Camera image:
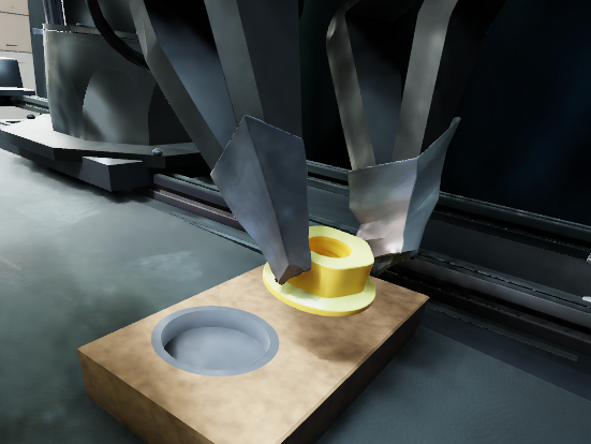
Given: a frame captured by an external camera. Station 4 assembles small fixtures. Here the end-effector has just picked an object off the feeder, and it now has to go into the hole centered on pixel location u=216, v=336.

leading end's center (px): (317, 285)
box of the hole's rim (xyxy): [160, 309, 269, 369]
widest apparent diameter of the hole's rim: 109 px
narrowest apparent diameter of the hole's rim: 59 px
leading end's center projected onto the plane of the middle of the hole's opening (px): (304, 351)
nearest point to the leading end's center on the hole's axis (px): (218, 269)

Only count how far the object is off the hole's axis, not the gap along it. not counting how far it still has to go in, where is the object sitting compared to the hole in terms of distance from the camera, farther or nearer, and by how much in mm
nearer, 3 mm

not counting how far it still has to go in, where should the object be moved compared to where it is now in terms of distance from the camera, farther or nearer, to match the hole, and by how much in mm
farther, 3 mm

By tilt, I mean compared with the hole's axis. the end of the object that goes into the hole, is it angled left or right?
left

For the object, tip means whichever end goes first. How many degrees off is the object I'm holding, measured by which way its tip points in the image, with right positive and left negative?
-3°

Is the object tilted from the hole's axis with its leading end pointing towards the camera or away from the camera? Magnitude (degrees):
away, 5°

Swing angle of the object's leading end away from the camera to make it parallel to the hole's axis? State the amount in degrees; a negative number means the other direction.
-5
